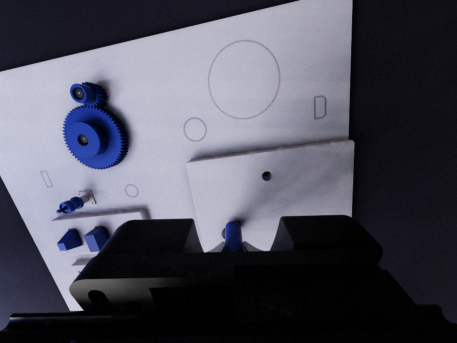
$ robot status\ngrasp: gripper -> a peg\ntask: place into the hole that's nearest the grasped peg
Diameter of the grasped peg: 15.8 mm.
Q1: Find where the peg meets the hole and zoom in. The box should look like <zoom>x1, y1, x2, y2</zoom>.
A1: <zoom>190, 180, 290, 280</zoom>
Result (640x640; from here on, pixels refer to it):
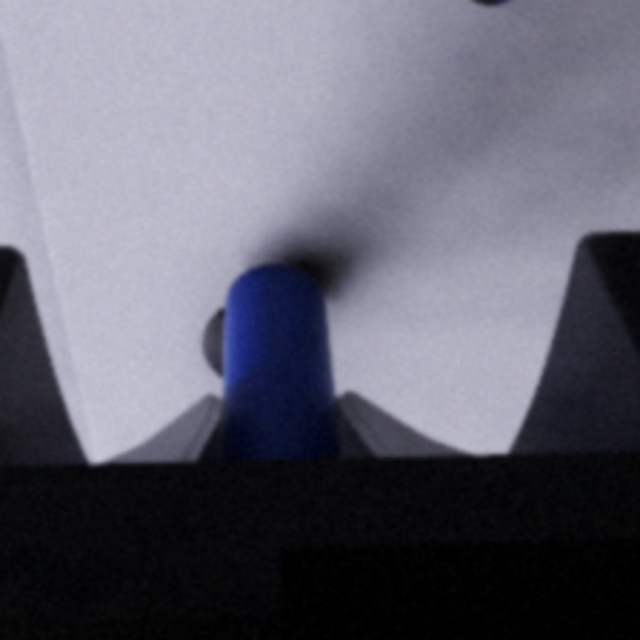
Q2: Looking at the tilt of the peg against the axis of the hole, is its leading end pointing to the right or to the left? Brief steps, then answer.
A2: Leading end at (275, 303)
30 mm back along its center line: (281, 448)
If it were straight, that would be at (260, 437)
The difference has a component of 22.7 px to the right
At about 7.64 px/mm, that's 22.7 / 7.64 = 3.0 mm
Its rear end leans asin(3.0 / 30) = 6° that way, so its leading end points to the left
So: left
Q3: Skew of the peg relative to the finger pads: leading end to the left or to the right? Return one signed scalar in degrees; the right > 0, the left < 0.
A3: 0
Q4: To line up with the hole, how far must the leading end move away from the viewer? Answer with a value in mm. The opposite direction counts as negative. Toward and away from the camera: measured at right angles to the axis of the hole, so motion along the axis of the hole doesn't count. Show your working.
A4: Leading end at (275, 303), hole at (254, 346)
Gap along the axis ≈ 4.0 mm
Pushed straight in, it lands at (276, 289)
Its miss has a component of 59.4 px toward the viewer
Scale that way ≈ 5.34 px/mm
Offset = 59.4 / 5.34 = 11.1 mm
So: 11.1
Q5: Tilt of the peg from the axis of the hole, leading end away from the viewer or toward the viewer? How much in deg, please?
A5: 3° toward
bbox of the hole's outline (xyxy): [203, 300, 305, 389]
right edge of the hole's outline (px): (305, 353)
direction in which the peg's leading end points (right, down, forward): [0.00, -0.33, 0.94]
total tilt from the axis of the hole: 6°
